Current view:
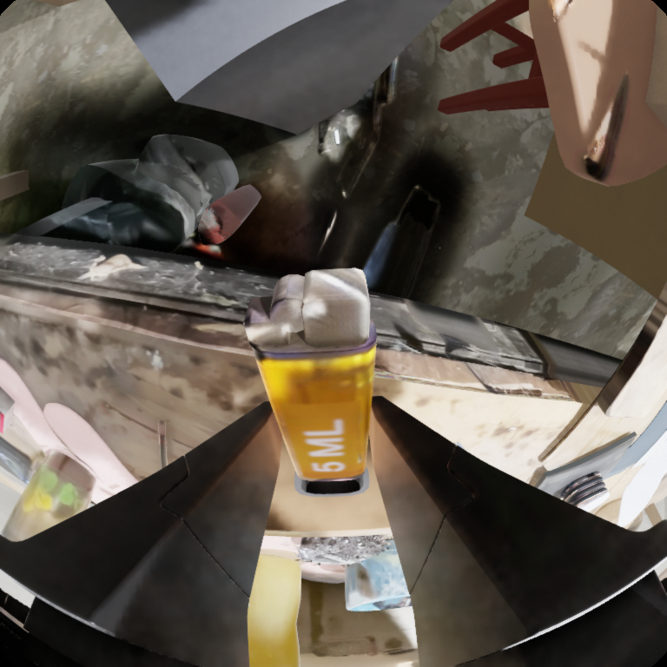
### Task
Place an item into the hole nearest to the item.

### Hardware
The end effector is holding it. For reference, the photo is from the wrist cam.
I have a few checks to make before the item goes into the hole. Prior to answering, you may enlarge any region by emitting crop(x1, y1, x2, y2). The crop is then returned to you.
crop(200, 310, 460, 570)
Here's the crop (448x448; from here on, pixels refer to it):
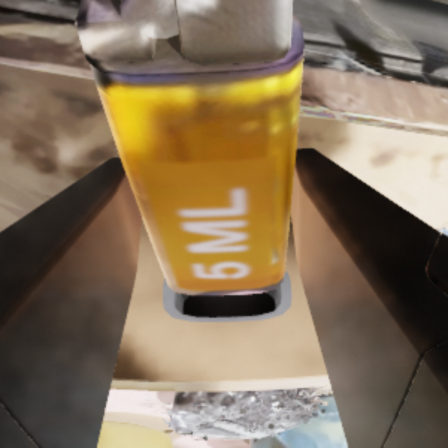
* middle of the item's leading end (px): (225, 273)
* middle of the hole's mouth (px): (226, 292)
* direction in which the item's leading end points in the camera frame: [0.04, 0.73, 0.68]
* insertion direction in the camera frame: [0.02, 0.64, 0.76]
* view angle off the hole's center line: 13.9°
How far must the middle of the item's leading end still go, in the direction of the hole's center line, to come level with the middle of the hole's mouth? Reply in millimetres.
Hard to tell from nearly end-on: probably 7 to 22 mm. A side view would settle it.
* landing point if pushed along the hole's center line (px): (227, 292)
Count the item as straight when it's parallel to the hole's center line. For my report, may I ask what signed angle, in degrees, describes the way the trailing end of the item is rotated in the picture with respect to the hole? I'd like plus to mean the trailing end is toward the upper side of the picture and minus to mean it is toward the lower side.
+6.7°
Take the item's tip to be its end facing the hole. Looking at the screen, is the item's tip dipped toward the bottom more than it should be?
Yes
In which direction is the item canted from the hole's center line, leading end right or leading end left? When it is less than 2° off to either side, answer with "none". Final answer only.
none
